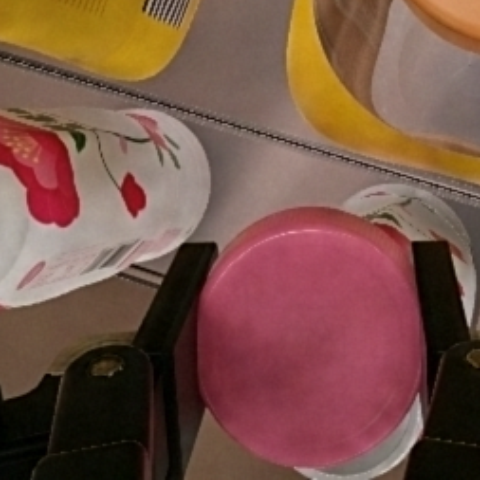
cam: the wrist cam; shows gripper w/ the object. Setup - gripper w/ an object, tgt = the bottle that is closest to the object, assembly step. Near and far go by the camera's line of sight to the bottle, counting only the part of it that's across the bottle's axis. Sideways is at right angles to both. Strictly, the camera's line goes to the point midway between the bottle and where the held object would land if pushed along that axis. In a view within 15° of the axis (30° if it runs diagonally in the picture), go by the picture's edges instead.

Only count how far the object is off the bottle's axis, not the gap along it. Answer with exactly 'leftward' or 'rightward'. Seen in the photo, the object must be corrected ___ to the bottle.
rightward
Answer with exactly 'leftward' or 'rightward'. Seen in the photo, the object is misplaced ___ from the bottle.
leftward
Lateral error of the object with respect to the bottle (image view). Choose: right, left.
Left
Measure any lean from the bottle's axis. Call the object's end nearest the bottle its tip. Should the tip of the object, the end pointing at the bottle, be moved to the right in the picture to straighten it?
Yes
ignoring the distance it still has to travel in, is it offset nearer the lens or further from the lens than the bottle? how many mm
nearer the lens, 19 mm
